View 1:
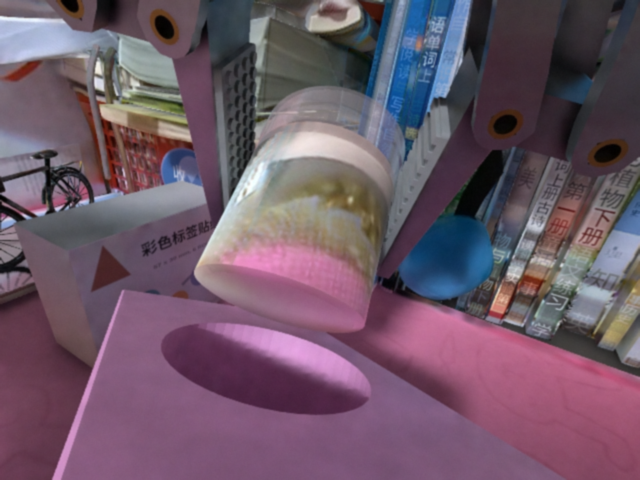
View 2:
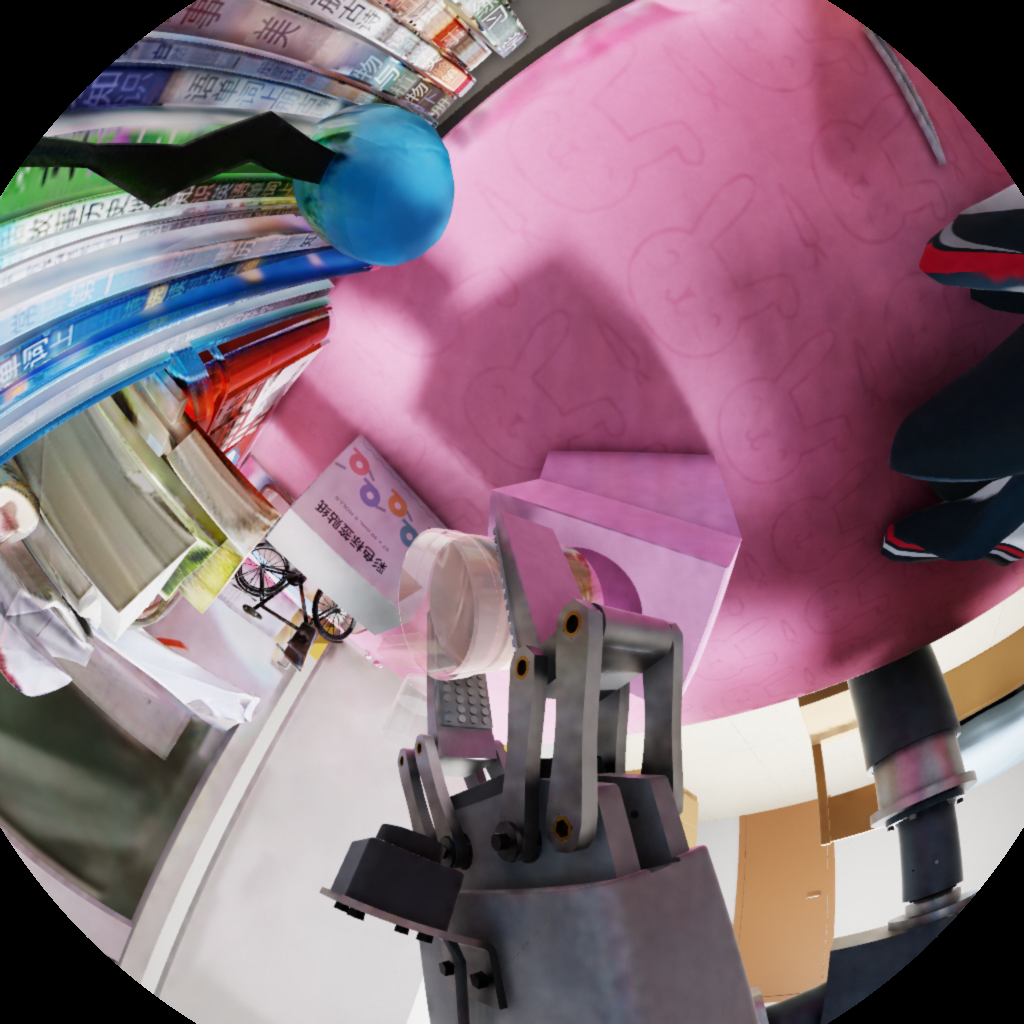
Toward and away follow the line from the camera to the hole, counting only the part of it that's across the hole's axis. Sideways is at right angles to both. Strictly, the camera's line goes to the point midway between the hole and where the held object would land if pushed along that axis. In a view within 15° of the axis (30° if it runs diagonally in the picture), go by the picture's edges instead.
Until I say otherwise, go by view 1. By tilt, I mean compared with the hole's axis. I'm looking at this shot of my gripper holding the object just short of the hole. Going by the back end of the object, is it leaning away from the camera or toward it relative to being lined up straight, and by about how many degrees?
Away from the camera, 21.0°
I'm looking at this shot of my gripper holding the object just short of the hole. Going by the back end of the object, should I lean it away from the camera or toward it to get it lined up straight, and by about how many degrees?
Toward the camera, 21.0°
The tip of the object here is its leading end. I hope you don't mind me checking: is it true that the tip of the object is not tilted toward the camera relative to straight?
No
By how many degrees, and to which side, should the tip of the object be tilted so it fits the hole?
5.2° to the right
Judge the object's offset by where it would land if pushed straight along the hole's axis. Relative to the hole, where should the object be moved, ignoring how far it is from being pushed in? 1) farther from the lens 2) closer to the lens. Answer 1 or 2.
2
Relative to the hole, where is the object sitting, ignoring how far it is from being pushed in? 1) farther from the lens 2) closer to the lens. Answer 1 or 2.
1
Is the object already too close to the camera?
No
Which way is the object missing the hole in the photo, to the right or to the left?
It's missing it to the left.
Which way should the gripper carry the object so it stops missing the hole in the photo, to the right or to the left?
It should carry it to the right.
